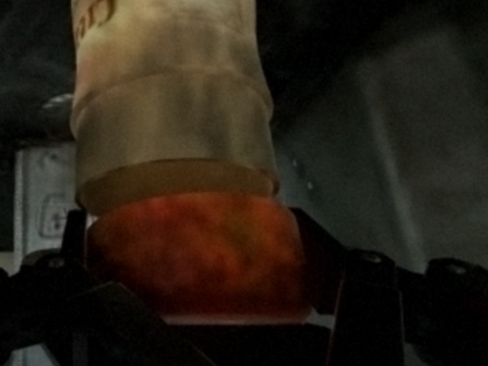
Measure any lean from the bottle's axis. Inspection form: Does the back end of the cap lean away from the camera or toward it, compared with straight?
The back end leans 5° toward the camera.

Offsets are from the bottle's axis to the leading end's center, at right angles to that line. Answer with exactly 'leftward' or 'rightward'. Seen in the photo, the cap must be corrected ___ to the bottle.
leftward

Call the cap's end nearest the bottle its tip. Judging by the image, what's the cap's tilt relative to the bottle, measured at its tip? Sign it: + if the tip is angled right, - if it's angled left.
-2°

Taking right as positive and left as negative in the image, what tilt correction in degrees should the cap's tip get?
2°

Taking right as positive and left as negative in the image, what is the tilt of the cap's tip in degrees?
-2°

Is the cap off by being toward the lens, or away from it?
Away from the lens, 14 mm.

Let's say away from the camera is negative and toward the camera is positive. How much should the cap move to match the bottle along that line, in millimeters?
+14 mm

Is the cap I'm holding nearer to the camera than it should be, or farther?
It's farther than it should be.
